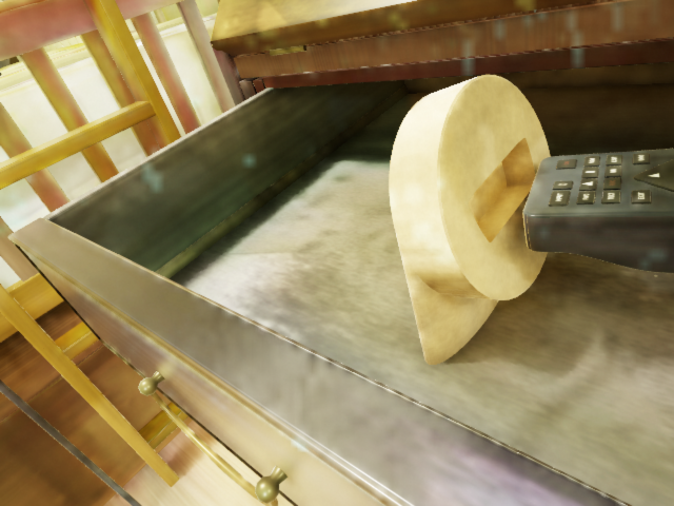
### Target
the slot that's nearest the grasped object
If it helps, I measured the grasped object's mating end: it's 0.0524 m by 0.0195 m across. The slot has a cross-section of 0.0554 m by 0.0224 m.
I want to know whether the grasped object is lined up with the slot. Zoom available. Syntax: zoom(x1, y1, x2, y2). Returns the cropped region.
zoom(354, 40, 674, 360)
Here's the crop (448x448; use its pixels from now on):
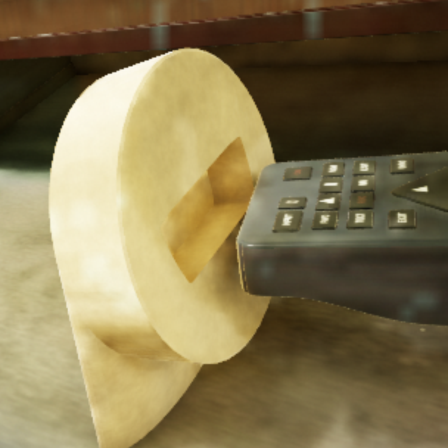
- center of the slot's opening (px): (214, 208)
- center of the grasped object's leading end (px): (250, 227)
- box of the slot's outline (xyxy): [160, 136, 253, 279]
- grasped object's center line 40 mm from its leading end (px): (417, 223)
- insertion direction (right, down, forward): [-0.64, 0.01, 0.77]
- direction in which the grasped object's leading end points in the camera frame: [-0.83, -0.04, 0.56]
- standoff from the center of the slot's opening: 7.5 mm
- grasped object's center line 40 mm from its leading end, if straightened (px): (412, 211)
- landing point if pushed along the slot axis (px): (225, 230)

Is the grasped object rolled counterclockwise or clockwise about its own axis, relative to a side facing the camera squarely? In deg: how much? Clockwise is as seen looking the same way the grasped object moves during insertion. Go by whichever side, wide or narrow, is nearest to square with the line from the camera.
counterclockwise, 29°

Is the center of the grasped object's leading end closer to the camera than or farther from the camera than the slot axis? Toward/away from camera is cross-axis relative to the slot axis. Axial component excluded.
farther

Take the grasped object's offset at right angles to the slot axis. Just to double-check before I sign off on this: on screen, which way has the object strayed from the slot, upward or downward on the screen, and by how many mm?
Downward, 7.0 mm

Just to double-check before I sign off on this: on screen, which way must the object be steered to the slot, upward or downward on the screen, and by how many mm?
Upward, 7.0 mm

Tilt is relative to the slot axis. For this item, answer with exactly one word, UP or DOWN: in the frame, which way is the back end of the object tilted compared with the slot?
DOWN

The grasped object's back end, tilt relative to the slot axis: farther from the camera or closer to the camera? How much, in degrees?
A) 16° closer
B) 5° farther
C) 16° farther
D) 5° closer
C

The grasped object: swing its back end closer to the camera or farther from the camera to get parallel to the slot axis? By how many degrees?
closer, 16°
